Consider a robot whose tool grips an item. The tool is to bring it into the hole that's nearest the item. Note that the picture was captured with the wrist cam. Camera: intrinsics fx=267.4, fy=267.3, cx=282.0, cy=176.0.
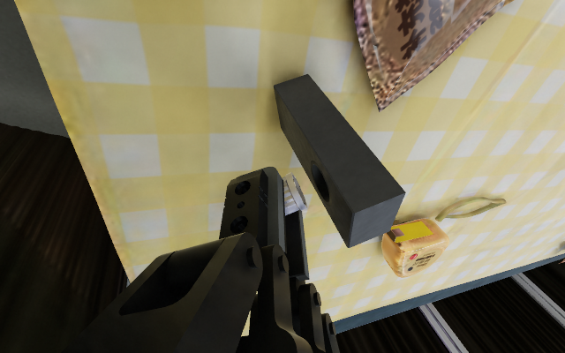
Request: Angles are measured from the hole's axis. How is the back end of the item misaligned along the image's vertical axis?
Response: Tilted down
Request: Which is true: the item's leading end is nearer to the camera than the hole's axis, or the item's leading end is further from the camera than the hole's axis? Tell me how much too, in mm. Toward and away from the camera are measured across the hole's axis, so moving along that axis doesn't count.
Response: Nearer, 1.8 mm
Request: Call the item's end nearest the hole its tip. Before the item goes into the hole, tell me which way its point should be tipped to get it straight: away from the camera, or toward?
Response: Away
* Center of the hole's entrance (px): (320, 183)
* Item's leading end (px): (299, 189)
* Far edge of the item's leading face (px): (301, 189)
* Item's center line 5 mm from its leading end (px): (289, 194)
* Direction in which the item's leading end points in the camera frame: [0.90, -0.41, -0.14]
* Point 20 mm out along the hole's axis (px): (278, 199)
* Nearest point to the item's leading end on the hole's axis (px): (299, 191)
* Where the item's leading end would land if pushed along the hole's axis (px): (320, 181)
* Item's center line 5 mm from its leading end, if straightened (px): (288, 194)
